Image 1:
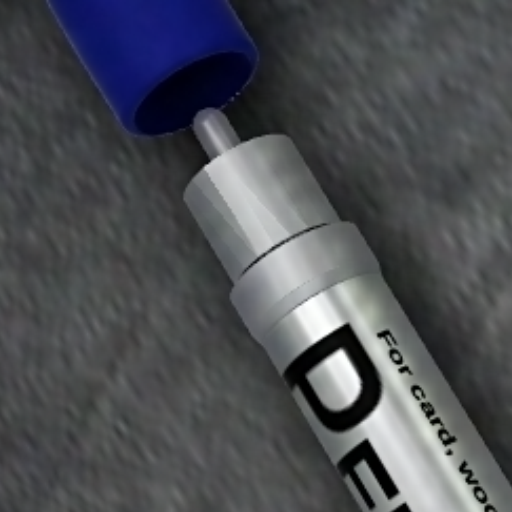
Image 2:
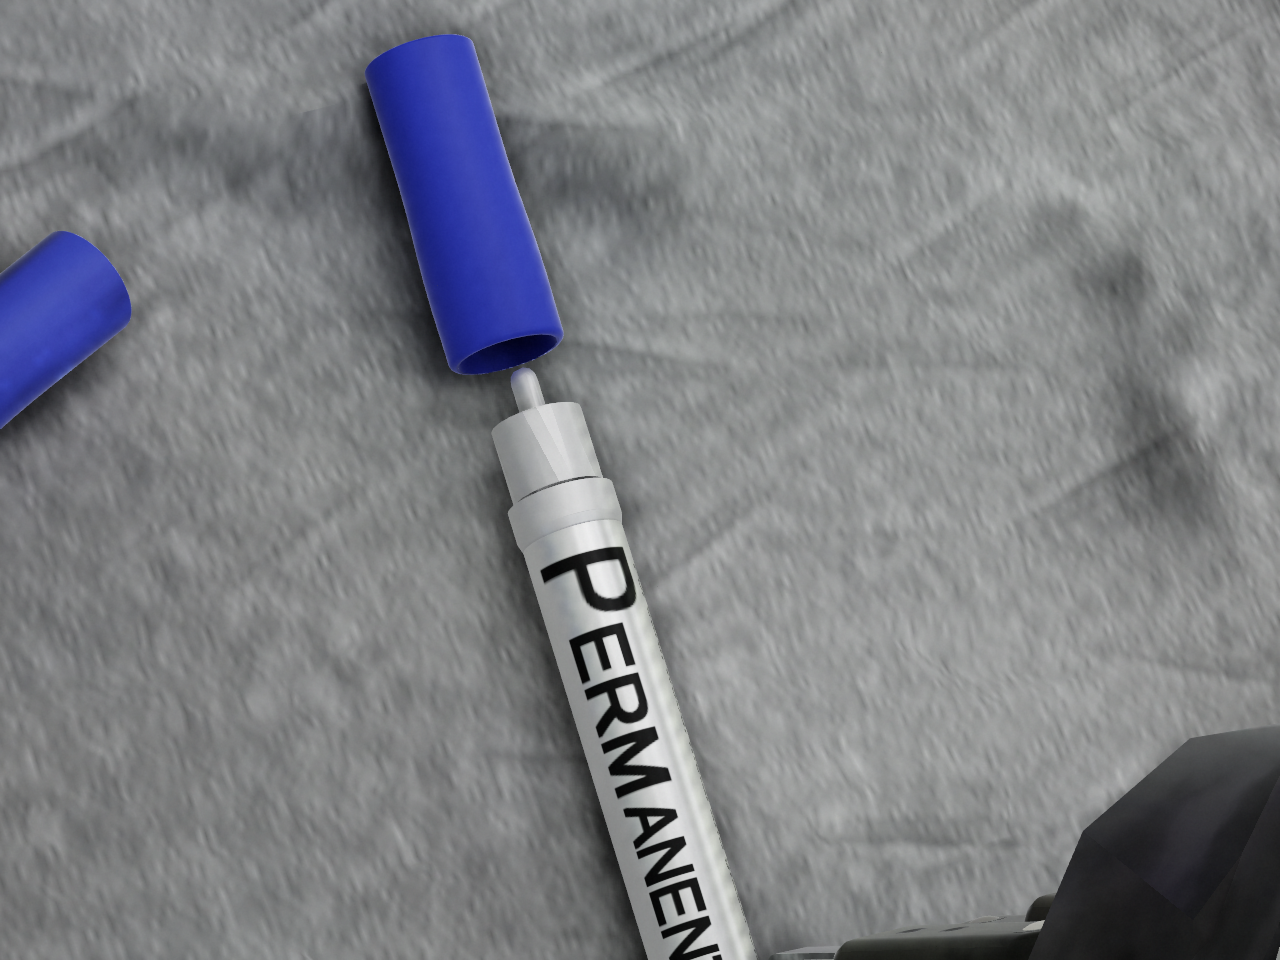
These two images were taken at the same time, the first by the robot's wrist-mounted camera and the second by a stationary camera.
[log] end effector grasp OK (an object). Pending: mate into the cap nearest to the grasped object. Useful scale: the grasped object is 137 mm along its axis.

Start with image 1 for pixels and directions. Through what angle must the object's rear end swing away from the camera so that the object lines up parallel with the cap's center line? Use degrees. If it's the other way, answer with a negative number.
1.1

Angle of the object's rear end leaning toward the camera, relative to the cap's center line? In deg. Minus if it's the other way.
1.1
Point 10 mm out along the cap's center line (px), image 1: (241, 170)
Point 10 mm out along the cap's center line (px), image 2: (527, 421)
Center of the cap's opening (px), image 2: (507, 354)

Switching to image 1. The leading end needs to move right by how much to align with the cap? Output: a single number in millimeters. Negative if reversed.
0.2
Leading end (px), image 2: (520, 368)

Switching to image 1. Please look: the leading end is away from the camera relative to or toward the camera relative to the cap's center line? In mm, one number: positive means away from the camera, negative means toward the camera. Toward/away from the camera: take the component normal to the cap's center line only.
-1.6

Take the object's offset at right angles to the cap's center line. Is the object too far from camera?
No
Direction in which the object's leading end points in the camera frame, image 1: [-0.52, -0.84, 0.16]
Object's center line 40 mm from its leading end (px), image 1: (396, 432)
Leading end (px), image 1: (202, 111)
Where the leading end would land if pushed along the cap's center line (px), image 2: (514, 349)
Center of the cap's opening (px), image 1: (193, 93)

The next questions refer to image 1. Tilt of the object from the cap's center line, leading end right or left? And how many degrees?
Right, 0.6 degrees

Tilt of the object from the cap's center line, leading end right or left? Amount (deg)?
Right, 0.6 degrees
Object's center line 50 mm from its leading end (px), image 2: (625, 706)
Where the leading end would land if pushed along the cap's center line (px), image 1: (188, 89)

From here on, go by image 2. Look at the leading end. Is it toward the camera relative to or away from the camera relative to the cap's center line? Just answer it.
Toward

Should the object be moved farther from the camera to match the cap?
Yes
